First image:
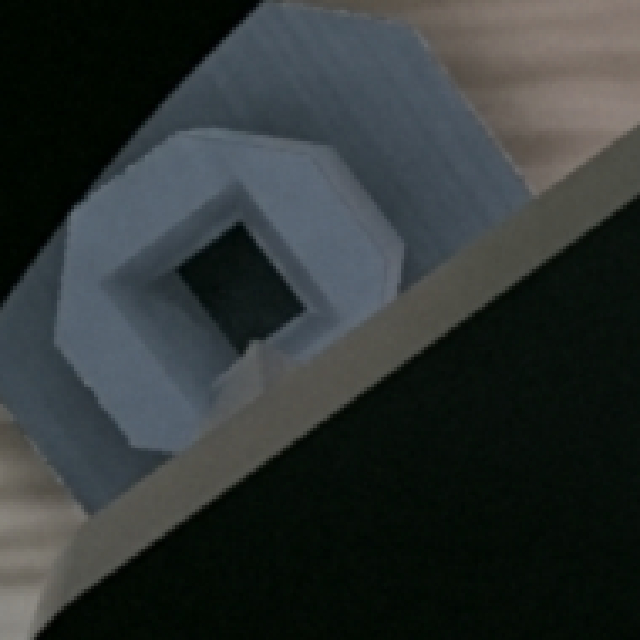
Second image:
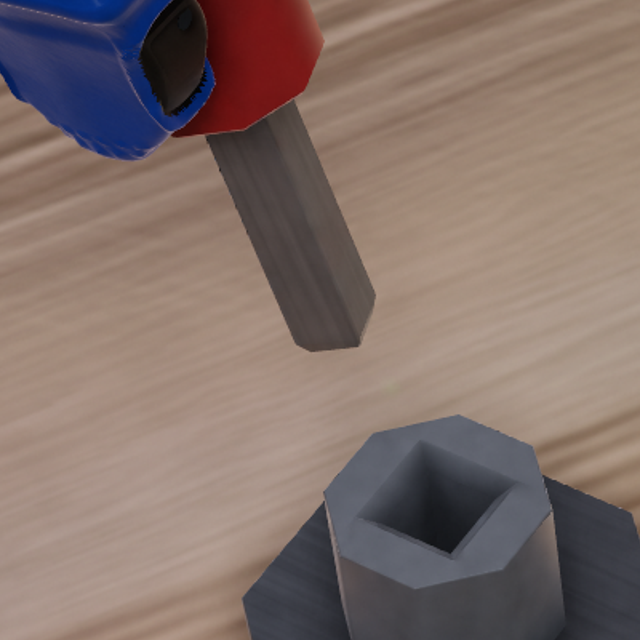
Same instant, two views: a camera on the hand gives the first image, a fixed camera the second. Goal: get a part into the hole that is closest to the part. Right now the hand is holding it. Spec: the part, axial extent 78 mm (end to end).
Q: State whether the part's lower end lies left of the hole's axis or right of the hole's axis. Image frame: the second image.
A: Left
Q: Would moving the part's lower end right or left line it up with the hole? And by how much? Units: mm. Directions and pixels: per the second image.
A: Right, 7.5 mm
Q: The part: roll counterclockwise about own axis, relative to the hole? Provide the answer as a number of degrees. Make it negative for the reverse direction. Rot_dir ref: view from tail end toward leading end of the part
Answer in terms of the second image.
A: 22
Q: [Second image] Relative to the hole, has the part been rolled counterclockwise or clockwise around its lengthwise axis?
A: Counterclockwise
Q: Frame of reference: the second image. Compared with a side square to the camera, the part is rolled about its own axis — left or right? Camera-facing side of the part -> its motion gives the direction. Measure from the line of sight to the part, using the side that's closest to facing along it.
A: Left
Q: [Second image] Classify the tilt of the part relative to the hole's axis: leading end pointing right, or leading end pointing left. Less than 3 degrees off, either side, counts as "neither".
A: Right
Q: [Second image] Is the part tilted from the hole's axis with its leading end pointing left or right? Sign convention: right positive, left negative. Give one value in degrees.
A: 12
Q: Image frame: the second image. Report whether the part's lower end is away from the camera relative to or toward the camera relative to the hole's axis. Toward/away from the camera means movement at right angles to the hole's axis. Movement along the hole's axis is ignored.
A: Away
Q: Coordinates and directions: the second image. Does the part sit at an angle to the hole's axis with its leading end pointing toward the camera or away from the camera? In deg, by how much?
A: Toward, 11 degrees
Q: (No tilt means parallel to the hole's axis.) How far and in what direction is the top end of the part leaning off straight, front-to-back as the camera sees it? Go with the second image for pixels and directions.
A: 11° away from the camera
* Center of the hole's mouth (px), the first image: (221, 301)
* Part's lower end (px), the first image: (274, 402)
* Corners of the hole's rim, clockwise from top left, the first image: (107, 284), (236, 189), (333, 318), (205, 412)
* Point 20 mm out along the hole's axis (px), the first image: (182, 327)
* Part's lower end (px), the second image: (341, 333)
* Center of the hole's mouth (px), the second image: (436, 499)
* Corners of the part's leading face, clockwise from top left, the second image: (319, 315), (380, 308), (364, 351), (303, 358)
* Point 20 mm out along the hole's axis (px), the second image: (419, 377)
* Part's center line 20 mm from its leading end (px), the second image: (279, 188)
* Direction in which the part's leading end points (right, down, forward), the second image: [0.33, 0.75, 0.58]
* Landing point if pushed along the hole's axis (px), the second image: (367, 491)
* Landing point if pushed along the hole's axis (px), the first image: (311, 359)
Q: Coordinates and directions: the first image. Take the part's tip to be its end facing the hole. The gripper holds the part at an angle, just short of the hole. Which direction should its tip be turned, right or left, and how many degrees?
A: Right, 9 degrees
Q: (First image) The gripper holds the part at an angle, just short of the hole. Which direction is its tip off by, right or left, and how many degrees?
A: Left, 9 degrees
